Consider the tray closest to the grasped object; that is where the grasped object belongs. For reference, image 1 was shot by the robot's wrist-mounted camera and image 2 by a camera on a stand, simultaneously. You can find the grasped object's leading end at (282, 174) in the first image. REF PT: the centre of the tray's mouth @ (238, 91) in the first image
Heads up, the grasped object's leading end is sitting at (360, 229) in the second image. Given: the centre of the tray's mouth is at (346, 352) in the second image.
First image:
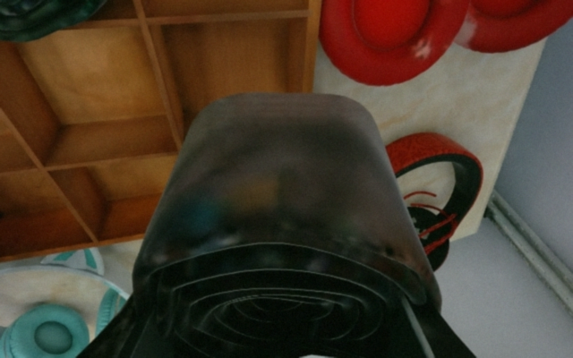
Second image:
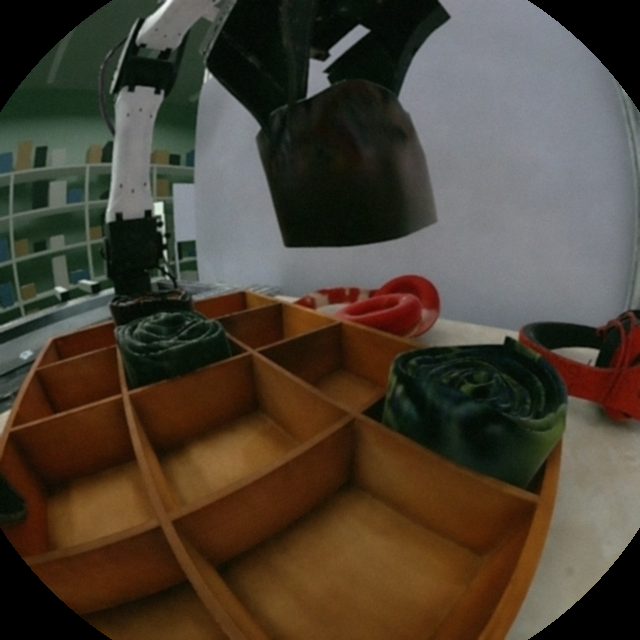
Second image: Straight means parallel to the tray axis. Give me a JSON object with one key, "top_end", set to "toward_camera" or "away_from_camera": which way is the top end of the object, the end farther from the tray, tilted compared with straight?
{"top_end": "toward_camera"}
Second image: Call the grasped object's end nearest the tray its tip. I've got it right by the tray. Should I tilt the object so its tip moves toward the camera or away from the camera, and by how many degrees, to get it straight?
Tip toward the camera, 9°
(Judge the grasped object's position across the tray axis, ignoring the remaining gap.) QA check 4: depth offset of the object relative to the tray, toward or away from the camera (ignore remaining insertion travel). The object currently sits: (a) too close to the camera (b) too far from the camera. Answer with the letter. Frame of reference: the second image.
b
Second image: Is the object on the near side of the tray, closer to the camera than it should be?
No
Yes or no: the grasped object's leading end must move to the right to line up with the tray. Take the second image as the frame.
No
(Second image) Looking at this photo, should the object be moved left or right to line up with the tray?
It should be moved left.
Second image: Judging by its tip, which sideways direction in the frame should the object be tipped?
Left
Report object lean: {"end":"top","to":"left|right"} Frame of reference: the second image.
{"end":"top","to":"left"}
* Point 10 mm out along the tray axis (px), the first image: (240, 100)
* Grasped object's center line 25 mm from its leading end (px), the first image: (282, 217)
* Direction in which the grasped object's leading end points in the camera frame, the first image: [0.00, -0.69, 0.72]
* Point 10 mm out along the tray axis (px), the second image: (346, 338)
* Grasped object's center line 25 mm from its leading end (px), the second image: (352, 188)
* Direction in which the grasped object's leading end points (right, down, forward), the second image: [0.20, 0.88, 0.44]
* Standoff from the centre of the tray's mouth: 74 mm
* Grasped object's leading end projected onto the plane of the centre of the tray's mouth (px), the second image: (356, 347)
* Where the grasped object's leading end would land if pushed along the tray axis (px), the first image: (255, 89)
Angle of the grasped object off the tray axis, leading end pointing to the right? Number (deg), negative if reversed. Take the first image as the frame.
12
